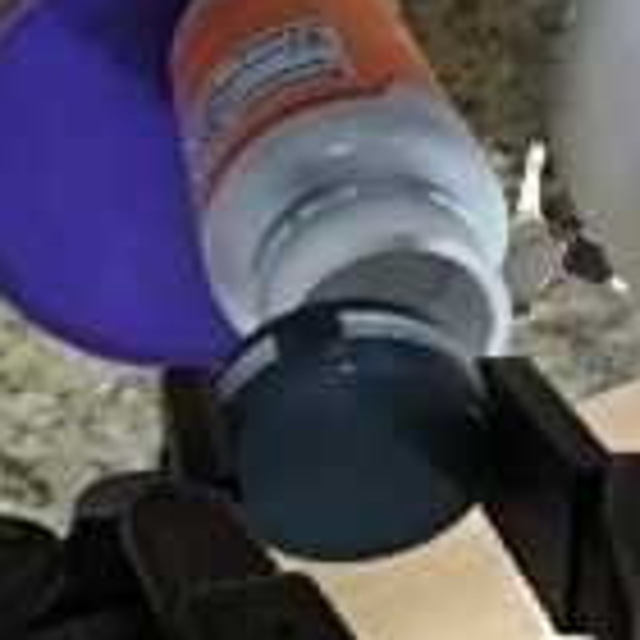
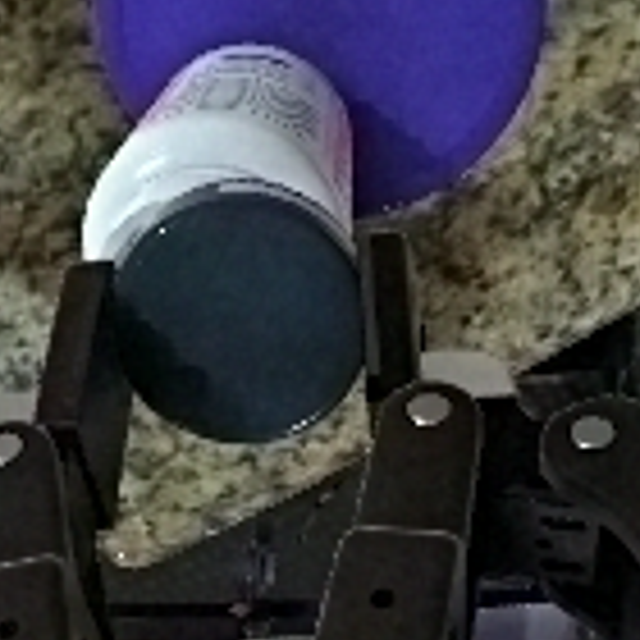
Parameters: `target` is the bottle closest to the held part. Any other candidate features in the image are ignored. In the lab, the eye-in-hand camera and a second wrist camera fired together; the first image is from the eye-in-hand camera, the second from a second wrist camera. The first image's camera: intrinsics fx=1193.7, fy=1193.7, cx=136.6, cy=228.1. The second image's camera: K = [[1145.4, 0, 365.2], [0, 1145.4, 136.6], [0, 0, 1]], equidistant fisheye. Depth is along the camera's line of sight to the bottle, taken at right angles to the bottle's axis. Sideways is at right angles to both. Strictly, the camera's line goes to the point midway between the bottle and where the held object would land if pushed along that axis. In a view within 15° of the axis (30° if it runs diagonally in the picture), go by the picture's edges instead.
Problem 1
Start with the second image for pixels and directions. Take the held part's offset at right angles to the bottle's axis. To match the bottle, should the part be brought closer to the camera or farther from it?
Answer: Farther
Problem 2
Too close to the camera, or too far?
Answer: Too close.
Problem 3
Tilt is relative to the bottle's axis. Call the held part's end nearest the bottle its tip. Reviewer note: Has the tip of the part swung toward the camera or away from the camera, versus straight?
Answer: The tip has swung 3° away from the camera.
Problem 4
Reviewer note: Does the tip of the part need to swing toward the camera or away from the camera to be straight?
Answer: The tip needs to swing 3° toward the camera.
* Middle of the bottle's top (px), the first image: (390, 336)
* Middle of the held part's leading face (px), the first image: (339, 402)
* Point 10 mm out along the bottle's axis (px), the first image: (406, 379)
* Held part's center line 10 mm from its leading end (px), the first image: (352, 452)
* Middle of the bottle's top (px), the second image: (197, 298)
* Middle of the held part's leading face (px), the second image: (245, 298)
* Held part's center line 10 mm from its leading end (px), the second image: (239, 321)
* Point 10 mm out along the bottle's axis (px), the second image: (190, 322)
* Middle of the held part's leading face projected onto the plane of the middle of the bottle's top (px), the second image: (250, 274)
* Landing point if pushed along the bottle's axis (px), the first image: (326, 358)
